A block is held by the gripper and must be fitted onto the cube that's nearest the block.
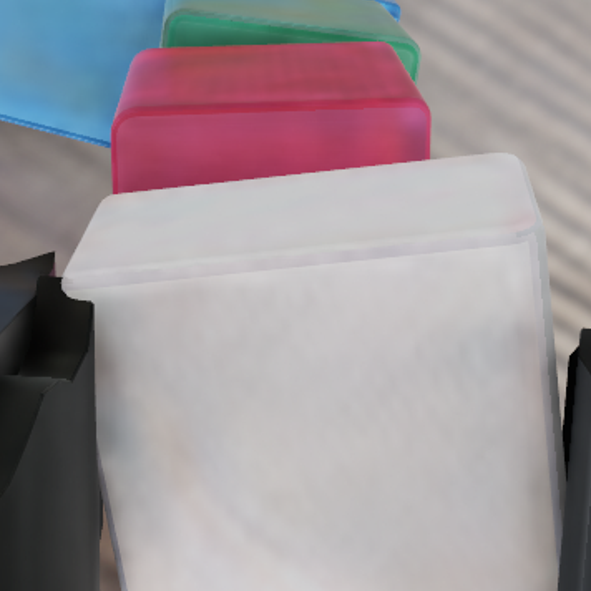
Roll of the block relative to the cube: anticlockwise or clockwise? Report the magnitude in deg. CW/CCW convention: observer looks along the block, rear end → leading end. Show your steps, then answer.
Across its leading end, its midline runs from [133, 370] to [537, 330]
Matched to the cube, that would run from [130, 347] to [537, 355]
So it's rolled about 8° anticlockwise
=> Anticlockwise, 8 deg
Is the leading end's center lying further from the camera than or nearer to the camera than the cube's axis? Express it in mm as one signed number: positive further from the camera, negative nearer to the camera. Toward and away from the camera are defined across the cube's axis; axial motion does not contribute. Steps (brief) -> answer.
Leading end at [332, 351], cube at [274, 262]
Gap along the axis ≈ 25.7 mm
Pushed straight on, it lands at [306, 240]
Its miss has a component of 15.4 px nearer to the camera
Scale that way ≈ 10.12 px/mm
Offset = 15.4 / 10.12 = 1.5 mm
=> -1.5
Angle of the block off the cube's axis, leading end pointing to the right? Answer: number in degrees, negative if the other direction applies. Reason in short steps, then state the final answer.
Leading end at [332, 351]
10 mm back along its center line: [327, 420]
If it were straight, that would be at [346, 410]
The difference has a component of 20.4 px to the left
At about 14.79 px/mm, that's 20.4 / 14.79 = 1.4 mm
Its rear end leans asin(1.4 / 10) = 8° that way, so its leading end points to the right
=> 8
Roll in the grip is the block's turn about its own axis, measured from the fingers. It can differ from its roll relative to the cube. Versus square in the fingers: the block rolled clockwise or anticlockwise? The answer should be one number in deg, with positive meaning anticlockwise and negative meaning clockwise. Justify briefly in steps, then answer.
Across its leading end, its midline runs from [133, 370] to [537, 330]
Square in the fingers, that would run from [130, 337] to [536, 364]
So it's rolled about 10° anticlockwise
=> 10
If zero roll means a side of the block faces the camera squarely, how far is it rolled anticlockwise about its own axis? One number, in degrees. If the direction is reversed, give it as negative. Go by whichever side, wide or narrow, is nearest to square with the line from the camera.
11
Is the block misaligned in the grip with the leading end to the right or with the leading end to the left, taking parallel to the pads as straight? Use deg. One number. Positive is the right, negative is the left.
1
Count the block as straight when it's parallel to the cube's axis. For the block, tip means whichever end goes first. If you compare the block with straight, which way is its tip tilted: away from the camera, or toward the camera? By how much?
Toward the camera, 3 degrees
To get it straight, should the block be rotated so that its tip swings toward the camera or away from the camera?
Away from the camera
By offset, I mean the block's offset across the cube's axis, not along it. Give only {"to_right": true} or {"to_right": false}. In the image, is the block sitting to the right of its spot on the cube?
{"to_right": true}
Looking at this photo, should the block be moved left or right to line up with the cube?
It should be moved left.
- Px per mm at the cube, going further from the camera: 10.1
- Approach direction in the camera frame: [-0.09, -0.24, 0.97]
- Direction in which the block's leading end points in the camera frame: [0.04, -0.31, 0.95]
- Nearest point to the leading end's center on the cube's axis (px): [292, 378]
